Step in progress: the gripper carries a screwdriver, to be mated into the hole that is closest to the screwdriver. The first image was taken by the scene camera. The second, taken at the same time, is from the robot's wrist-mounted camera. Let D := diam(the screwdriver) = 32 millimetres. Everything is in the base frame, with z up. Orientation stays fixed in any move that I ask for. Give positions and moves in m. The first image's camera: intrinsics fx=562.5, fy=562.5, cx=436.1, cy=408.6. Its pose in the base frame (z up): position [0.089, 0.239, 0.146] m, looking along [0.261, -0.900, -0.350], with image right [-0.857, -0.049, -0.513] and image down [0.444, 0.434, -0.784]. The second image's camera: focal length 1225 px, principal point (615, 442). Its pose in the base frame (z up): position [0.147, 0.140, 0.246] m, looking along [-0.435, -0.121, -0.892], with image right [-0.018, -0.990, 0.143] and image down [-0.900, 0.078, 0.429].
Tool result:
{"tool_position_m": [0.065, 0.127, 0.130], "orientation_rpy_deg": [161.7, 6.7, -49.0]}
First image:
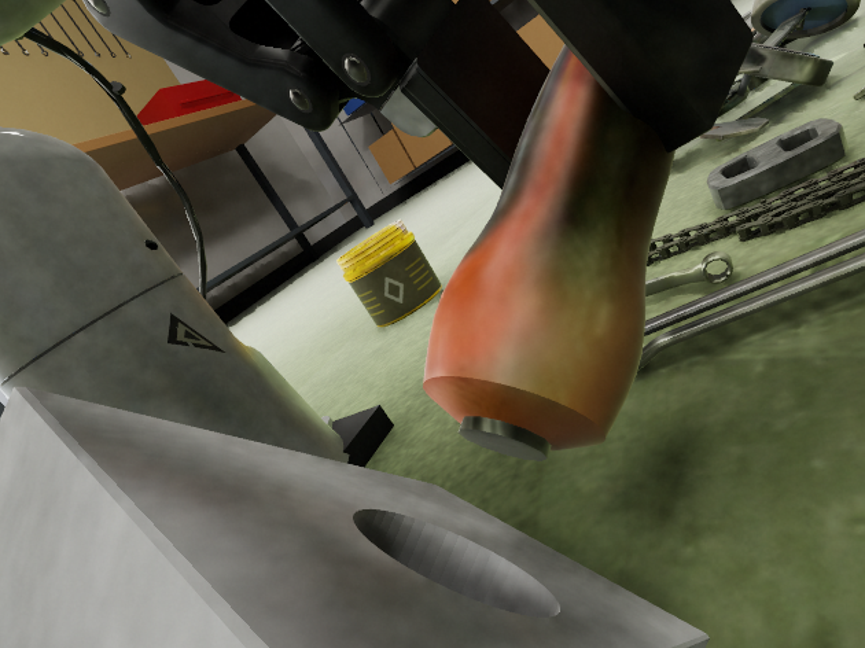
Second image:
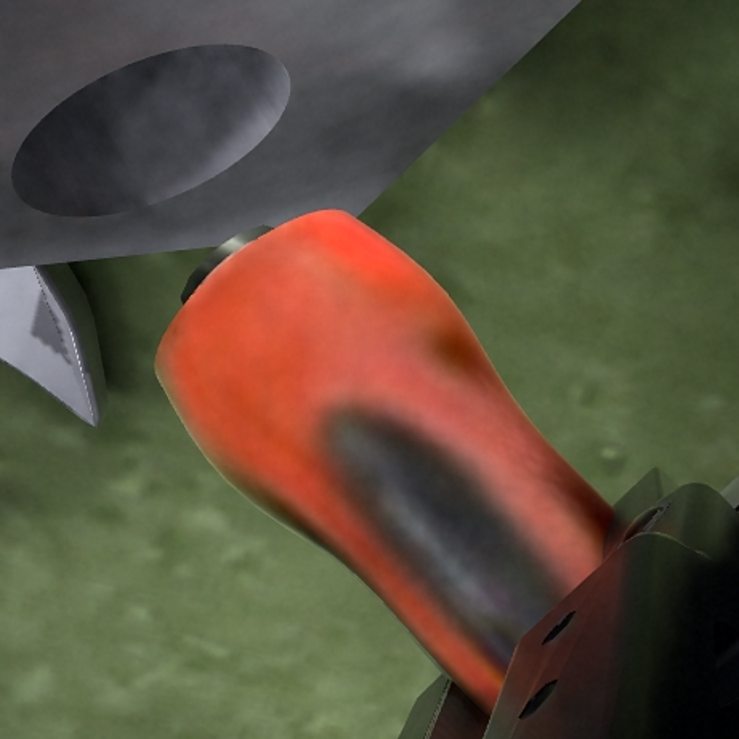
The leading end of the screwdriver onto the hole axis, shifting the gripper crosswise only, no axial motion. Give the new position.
[0.065, 0.127, 0.130]
